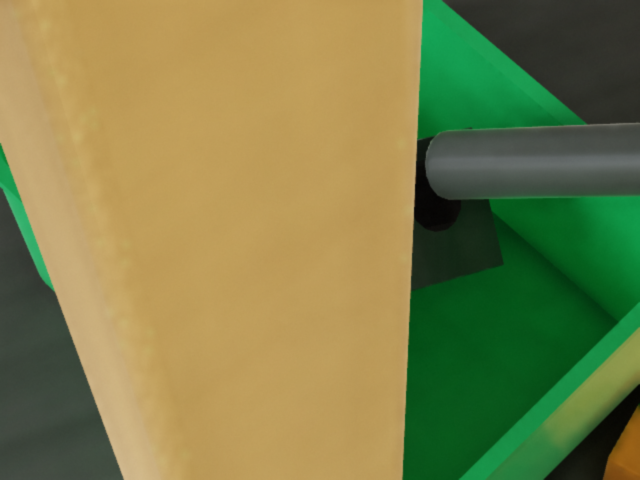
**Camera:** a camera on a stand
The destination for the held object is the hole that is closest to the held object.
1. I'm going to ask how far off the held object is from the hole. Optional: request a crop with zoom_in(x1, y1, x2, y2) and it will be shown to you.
zoom_in(260, 0, 640, 380)
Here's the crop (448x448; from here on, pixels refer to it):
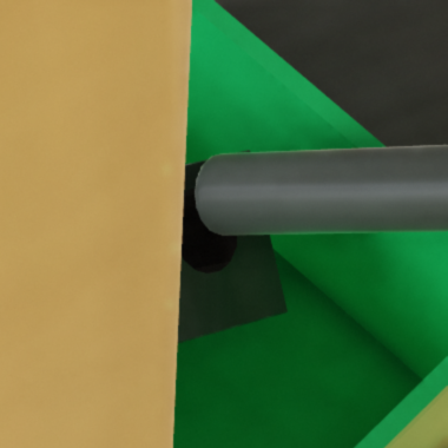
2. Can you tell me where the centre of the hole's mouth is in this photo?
[205, 230]
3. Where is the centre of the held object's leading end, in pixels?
[215, 194]
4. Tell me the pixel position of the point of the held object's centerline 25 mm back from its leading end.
[321, 191]
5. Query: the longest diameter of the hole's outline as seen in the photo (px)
88
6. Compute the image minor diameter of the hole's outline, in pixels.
64
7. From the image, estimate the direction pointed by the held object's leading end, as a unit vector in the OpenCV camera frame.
[-0.78, 0.00, 0.63]
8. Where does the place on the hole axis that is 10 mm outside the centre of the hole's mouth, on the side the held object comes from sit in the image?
[239, 222]
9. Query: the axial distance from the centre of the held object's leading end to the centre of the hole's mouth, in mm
5.8
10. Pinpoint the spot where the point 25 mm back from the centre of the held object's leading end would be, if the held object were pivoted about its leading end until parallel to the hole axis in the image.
[303, 174]
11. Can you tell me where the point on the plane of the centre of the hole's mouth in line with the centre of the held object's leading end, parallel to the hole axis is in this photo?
[195, 199]
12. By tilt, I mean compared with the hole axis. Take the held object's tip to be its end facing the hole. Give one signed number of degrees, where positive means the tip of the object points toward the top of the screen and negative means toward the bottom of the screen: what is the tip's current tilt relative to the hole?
8.8
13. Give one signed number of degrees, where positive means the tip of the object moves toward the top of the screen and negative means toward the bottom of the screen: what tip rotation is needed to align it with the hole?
-8.8
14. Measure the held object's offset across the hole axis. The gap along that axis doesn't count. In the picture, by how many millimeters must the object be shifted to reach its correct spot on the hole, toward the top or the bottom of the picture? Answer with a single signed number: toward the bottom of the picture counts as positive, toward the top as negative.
+6.4 mm
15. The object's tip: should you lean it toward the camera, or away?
away
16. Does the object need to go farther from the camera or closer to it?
Farther from the camera, by 0.8 mm.
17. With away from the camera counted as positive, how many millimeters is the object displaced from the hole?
-0.8 mm
